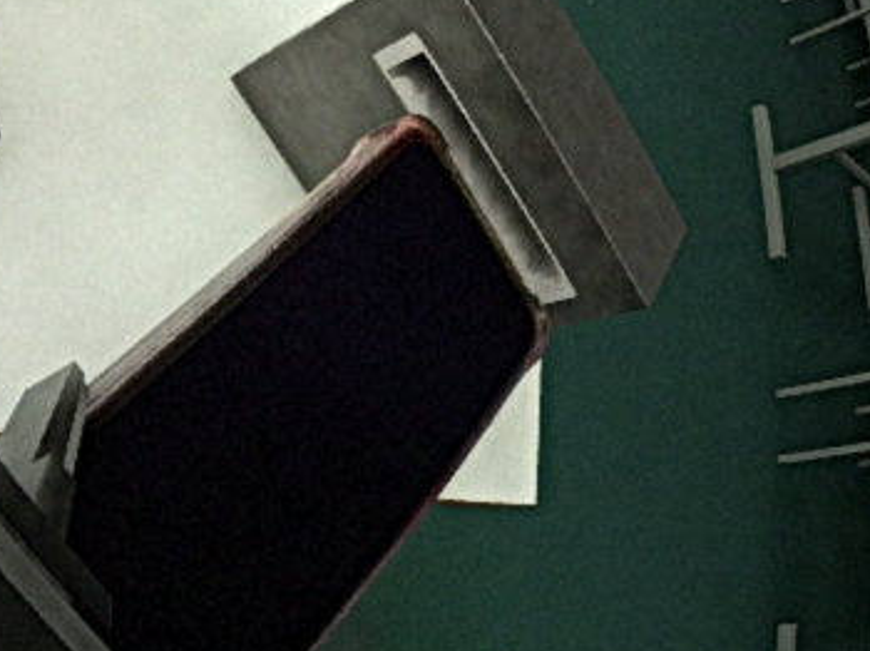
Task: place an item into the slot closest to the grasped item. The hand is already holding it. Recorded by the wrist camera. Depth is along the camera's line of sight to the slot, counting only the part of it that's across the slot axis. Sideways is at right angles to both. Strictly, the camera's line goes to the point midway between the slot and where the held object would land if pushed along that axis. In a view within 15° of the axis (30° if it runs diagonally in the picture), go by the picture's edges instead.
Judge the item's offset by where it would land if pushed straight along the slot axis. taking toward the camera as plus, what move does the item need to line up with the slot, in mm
+2 mm
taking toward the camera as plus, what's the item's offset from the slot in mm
-2 mm
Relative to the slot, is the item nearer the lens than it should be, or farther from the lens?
Farther
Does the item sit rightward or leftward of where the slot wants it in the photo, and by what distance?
Rightward, 9 mm
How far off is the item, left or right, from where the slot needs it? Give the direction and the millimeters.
9 mm right
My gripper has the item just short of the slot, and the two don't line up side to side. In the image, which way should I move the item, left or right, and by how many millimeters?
Left, 9 mm
